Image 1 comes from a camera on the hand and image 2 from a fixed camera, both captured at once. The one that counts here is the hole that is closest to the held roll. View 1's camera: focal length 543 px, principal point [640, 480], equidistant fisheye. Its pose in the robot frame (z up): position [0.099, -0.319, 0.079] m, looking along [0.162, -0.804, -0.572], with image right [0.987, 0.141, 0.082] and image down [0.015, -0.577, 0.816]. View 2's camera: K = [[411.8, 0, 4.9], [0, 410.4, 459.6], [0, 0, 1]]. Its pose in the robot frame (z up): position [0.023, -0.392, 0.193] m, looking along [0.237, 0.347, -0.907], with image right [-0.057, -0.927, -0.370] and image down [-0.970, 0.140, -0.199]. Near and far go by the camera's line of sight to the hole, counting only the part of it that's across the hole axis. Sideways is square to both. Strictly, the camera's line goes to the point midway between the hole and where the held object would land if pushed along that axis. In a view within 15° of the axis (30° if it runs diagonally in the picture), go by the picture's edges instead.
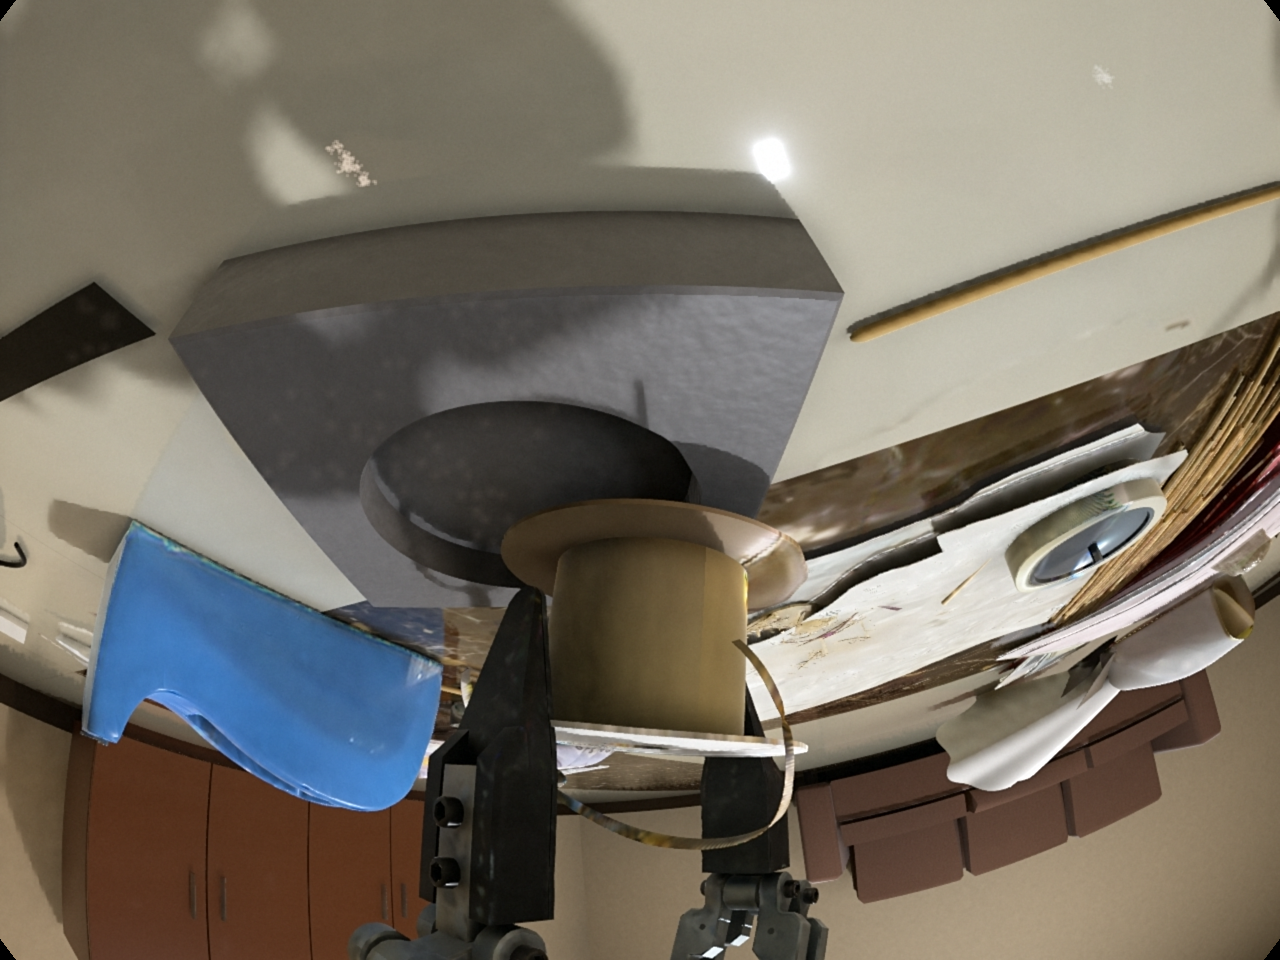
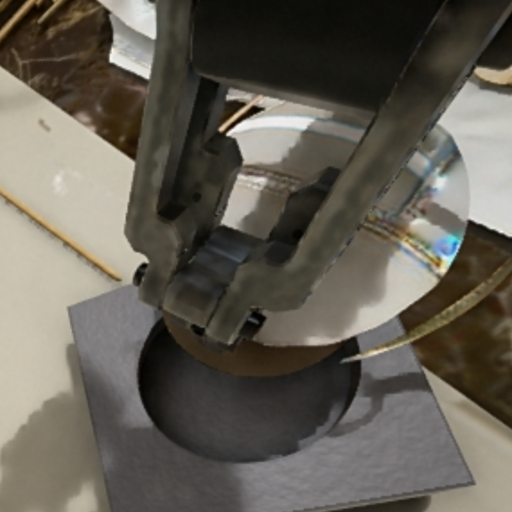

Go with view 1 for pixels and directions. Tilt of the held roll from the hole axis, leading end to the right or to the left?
Right

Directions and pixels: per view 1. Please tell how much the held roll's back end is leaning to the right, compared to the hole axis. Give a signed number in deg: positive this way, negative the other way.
-9.5

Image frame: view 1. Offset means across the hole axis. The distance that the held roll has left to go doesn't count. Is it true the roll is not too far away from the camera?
No

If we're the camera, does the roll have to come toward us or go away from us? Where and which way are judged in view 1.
toward us

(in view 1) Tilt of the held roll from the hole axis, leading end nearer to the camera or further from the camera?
Nearer

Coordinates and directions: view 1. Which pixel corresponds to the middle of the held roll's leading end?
[654, 573]

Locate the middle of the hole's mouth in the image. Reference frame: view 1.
[531, 519]

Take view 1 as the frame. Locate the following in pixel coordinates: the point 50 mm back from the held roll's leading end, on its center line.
[636, 777]

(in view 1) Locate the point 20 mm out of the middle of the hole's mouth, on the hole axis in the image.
[529, 599]

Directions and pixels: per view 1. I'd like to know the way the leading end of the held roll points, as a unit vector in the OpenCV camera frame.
[0.09, -0.85, 0.51]

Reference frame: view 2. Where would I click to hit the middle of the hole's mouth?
[239, 366]

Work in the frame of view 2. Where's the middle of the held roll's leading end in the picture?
[261, 282]

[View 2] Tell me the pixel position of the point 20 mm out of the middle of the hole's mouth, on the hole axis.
[247, 344]

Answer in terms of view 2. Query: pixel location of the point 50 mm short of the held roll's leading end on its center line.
[319, 198]

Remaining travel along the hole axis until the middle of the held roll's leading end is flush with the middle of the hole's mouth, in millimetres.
8.3 mm

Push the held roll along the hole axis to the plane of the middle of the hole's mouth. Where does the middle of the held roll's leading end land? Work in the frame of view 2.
[257, 294]

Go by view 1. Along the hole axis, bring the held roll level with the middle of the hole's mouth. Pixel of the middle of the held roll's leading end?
[651, 544]

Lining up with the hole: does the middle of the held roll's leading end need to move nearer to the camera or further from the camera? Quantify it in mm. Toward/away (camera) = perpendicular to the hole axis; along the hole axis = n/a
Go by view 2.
Nearer, 32.4 mm
